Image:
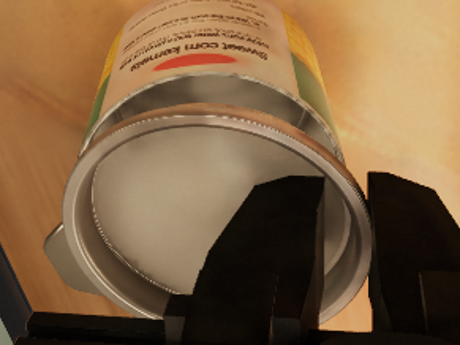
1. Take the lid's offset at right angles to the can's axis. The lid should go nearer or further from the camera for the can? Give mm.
Further, 3 mm.
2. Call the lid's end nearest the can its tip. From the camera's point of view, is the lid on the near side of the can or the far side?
The near side.
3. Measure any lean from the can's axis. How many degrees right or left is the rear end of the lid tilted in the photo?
8° left.
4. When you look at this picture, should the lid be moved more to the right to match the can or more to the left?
left
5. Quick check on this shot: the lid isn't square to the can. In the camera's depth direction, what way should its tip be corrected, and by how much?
Away from the camera, 9°
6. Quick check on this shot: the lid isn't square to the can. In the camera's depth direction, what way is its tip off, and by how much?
Toward the camera, 9°
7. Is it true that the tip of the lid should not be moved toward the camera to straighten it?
Yes
